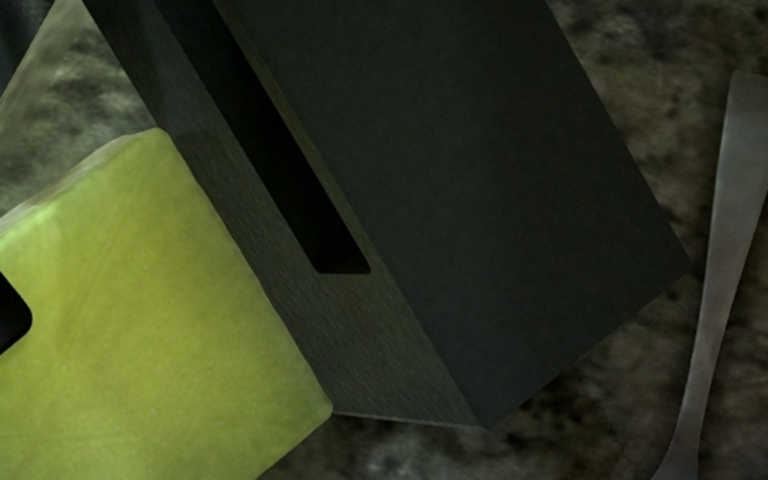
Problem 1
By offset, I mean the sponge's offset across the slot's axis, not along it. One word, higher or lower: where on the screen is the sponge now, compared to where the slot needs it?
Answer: lower

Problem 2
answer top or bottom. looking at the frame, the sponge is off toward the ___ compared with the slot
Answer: bottom

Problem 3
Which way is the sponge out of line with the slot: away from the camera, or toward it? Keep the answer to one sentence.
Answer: It is out of line away from the camera.

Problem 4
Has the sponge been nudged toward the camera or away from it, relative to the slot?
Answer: Away from it

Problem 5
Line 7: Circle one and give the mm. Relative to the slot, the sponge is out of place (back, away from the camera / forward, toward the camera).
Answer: Back, away from the camera, 22 mm

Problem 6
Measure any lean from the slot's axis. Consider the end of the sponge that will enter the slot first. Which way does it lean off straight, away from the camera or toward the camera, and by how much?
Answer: Away from the camera, 6.1°

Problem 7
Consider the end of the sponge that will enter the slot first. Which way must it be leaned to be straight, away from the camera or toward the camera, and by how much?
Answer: Toward the camera, 6.1°

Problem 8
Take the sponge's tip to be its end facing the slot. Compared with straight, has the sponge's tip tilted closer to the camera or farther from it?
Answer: Farther from the camera.
